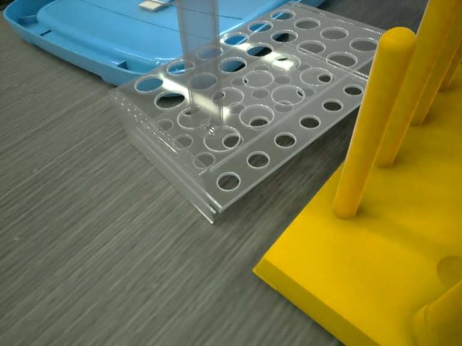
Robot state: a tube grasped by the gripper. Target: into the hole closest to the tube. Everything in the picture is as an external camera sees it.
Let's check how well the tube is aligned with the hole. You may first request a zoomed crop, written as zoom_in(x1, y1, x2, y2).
zoom_in(130, 40, 300, 210)
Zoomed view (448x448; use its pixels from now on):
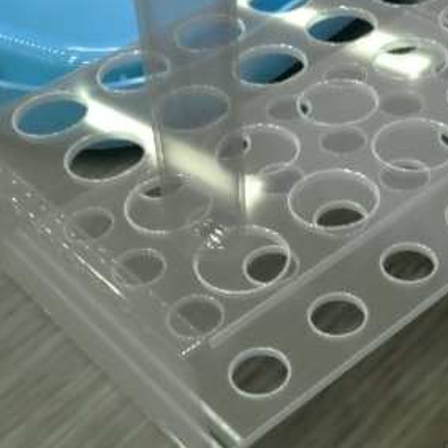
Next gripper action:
Swing the tube's top 4.4° left and 2.6° closer to the camera, pivoting on its leading end. Move the tube 4.6 mm right and 1.2 mm closer to the camera. Then slide it straight in.
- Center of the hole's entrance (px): (241, 257)
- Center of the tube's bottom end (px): (209, 252)
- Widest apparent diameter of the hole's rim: 92 px
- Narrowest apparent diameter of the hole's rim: 63 px
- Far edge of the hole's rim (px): (236, 227)
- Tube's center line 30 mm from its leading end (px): (191, 61)
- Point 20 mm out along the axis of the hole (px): (224, 145)
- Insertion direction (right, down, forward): [0.09, 0.64, 0.76]
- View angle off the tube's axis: 50.4°
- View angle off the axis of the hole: 47.0°
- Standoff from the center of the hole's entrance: 1.0 mm
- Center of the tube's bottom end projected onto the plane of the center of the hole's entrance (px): (210, 257)
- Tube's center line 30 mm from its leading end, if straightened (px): (173, 69)
